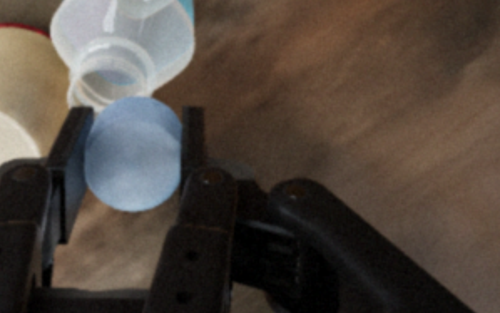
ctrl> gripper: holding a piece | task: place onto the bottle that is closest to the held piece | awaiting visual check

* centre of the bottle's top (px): (106, 101)
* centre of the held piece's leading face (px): (137, 141)
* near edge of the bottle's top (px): (112, 66)
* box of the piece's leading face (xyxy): [90, 95, 185, 186]
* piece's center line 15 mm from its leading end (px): (133, 163)
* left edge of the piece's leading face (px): (90, 132)
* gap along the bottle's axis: 11 mm
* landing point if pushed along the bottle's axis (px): (140, 120)
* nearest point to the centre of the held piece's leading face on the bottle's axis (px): (101, 121)
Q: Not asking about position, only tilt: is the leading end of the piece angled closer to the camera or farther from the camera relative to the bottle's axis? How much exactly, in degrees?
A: farther, 12.2°
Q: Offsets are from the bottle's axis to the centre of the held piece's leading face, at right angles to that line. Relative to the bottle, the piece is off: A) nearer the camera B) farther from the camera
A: B
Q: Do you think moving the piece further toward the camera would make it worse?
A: No
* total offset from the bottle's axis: 14 mm
